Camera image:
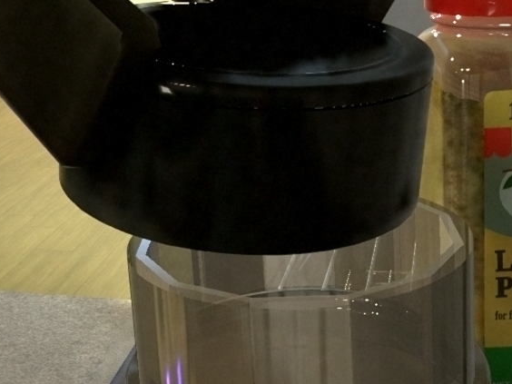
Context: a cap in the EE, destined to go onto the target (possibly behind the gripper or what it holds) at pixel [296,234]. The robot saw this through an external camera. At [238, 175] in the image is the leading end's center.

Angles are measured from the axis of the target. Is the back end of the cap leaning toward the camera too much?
Yes
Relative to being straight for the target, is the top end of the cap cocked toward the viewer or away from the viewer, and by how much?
Toward the viewer, 5°
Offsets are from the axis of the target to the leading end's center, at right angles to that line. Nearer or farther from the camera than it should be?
farther
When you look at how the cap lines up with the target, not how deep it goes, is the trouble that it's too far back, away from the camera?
Yes
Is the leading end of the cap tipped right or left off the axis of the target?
Left
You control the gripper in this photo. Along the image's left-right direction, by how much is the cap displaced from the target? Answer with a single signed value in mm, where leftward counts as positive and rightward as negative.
+8.3 mm
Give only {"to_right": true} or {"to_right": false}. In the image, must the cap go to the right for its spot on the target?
{"to_right": true}
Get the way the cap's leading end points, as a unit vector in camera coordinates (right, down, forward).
[-0.05, 0.95, 0.30]
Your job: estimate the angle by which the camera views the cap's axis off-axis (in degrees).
68
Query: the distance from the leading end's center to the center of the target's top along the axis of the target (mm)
8.1
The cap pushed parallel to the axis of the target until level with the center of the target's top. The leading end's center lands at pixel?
[241, 225]
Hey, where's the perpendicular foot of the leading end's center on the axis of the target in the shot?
[293, 182]
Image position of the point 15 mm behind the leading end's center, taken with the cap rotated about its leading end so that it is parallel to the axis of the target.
[231, 79]
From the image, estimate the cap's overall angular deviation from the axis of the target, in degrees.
9
